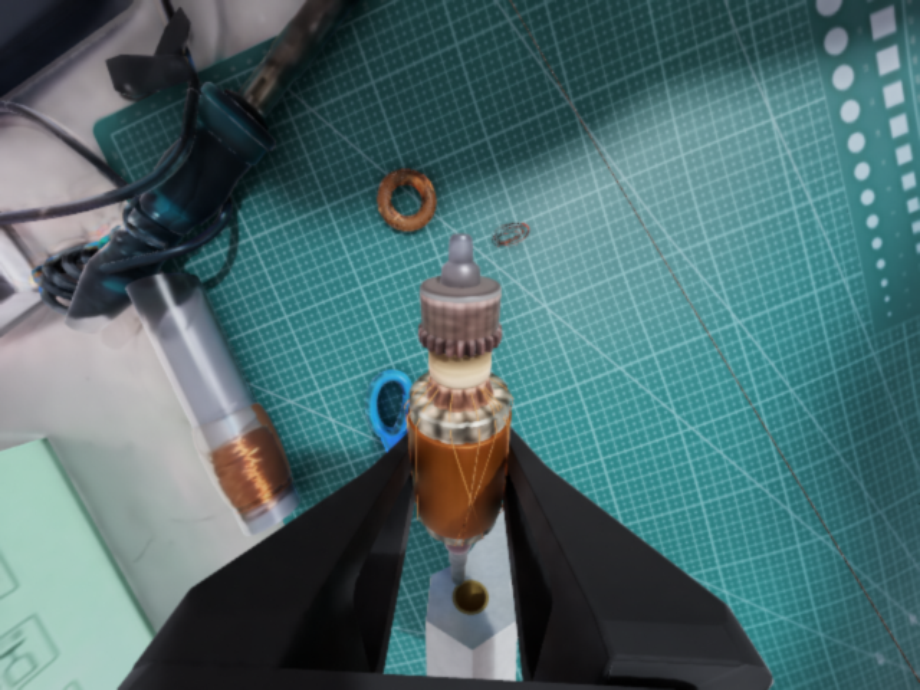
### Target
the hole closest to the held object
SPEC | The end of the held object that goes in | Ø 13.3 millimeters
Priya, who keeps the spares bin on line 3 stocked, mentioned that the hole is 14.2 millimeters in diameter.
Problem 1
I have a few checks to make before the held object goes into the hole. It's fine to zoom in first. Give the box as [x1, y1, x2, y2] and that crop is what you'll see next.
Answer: [370, 420, 570, 620]
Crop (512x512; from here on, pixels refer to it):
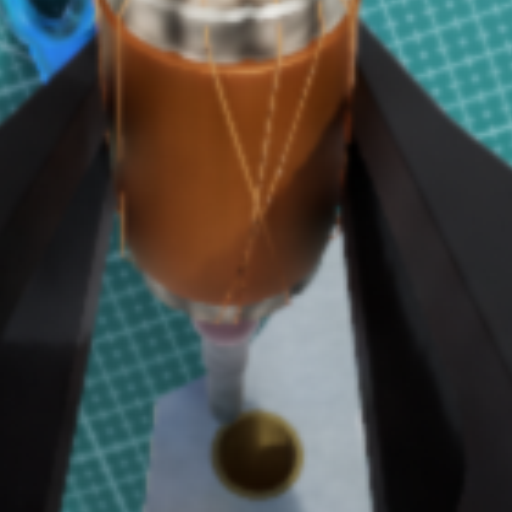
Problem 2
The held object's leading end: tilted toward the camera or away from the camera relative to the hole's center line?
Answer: Away
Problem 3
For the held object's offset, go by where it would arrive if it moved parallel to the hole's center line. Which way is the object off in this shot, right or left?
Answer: It's off to the left.
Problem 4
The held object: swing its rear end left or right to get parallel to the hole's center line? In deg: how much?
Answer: Left, 1°
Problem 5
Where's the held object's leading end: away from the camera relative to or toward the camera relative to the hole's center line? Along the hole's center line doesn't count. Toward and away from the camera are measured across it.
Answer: Away
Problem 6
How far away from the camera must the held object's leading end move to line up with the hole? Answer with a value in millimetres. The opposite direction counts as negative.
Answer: -2.5
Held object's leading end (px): (225, 406)
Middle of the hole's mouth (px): (256, 452)
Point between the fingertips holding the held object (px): (230, 51)
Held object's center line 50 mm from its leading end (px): (227, 236)
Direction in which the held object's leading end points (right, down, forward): [-0.01, 0.88, 0.47]
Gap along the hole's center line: 6.6 mm
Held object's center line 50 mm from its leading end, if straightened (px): (224, 150)
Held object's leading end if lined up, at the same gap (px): (256, 419)
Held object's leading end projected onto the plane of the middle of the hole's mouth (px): (225, 439)
